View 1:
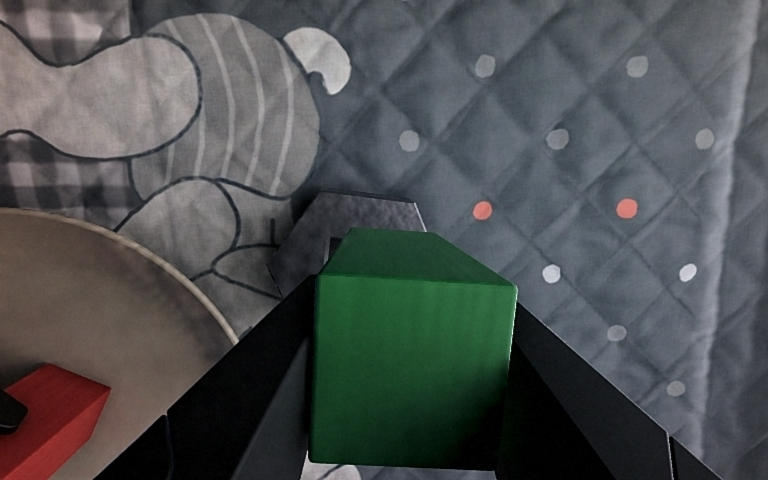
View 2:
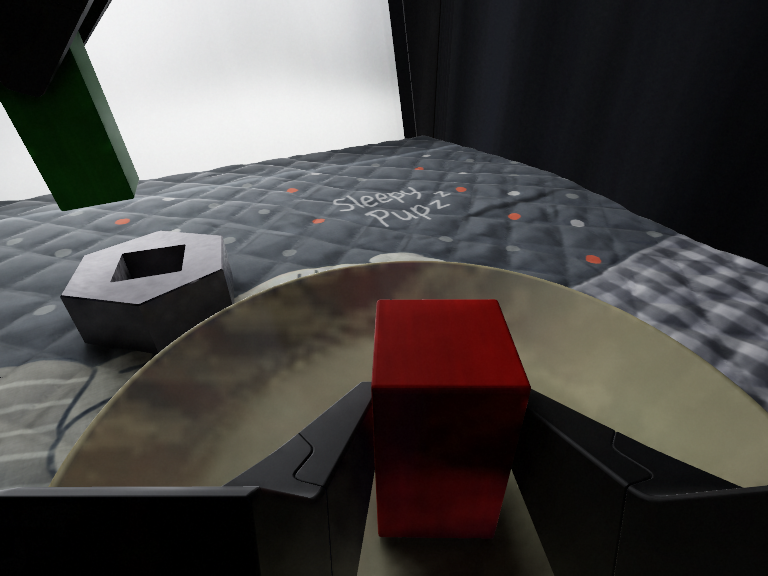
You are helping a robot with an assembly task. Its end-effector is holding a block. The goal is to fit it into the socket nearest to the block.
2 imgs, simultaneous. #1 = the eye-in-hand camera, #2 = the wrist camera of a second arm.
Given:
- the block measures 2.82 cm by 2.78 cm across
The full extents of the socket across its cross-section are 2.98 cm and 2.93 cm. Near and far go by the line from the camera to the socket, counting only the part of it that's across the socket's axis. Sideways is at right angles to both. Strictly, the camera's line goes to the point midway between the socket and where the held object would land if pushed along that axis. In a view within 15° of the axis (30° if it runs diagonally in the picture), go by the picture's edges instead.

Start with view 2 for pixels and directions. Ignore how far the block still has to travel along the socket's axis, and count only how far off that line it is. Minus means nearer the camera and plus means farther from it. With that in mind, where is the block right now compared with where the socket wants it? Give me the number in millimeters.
+13.0 mm

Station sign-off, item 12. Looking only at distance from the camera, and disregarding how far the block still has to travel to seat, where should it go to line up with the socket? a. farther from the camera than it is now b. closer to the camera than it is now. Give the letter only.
b

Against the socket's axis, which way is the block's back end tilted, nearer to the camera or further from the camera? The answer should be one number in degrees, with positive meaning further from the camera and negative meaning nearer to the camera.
0

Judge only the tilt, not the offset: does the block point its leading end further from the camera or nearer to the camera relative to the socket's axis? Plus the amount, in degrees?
0°

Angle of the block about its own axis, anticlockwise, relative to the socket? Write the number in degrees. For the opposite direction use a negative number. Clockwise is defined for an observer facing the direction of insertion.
3

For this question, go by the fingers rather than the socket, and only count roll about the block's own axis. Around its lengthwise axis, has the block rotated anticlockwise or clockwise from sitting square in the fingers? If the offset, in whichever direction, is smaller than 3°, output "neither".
neither

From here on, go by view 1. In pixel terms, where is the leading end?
(390, 272)

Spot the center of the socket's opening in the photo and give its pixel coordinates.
(358, 275)

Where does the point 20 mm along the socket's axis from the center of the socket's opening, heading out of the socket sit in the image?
(356, 290)

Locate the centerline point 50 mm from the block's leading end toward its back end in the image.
(401, 330)

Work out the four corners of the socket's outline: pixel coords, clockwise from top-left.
(326, 236), (398, 244), (388, 313), (319, 305)

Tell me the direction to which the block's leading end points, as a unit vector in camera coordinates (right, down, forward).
[-0.02, -0.13, 0.99]

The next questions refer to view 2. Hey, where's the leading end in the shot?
(103, 194)

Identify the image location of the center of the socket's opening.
(150, 261)

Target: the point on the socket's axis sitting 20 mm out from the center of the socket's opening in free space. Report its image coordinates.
(136, 223)

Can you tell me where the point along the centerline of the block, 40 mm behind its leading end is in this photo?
(58, 99)

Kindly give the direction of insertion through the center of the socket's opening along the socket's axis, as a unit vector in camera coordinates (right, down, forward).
[0.01, 0.84, 0.55]

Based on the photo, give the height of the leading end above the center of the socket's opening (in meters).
0.0317 m

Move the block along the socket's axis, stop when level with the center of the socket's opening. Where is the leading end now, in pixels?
(128, 256)

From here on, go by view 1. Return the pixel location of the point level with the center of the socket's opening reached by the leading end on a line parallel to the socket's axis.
(386, 252)
